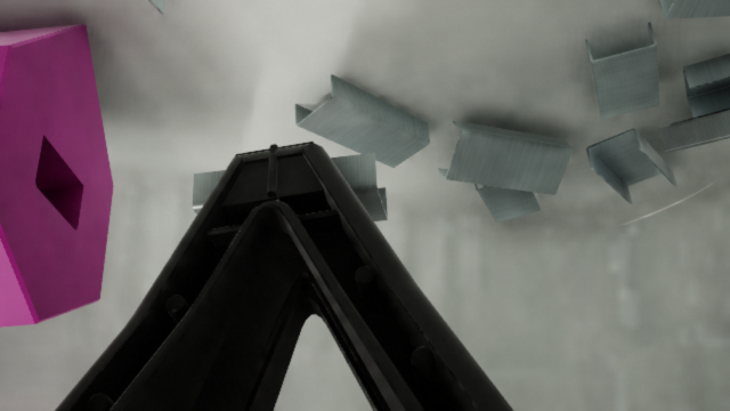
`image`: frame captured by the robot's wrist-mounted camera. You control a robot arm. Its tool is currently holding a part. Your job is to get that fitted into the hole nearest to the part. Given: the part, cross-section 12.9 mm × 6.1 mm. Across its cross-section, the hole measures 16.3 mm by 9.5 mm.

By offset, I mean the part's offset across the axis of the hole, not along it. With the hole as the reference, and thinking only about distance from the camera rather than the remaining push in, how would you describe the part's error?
Closer to the camera than the target
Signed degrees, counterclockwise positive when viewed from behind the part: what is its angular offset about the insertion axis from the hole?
+5
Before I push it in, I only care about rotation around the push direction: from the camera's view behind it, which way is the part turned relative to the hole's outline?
Counterclockwise
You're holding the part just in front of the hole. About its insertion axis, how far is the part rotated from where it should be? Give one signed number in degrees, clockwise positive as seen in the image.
-5°
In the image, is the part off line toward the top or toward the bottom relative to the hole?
Toward the bottom
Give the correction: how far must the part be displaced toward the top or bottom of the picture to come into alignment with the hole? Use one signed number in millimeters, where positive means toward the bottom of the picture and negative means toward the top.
-5.9 mm
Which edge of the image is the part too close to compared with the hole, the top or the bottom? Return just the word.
bottom
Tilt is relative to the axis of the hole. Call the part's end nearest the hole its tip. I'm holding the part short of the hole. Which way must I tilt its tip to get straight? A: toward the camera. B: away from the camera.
A
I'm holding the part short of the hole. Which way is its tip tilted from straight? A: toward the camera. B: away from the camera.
B
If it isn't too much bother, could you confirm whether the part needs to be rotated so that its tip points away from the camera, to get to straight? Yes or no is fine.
No
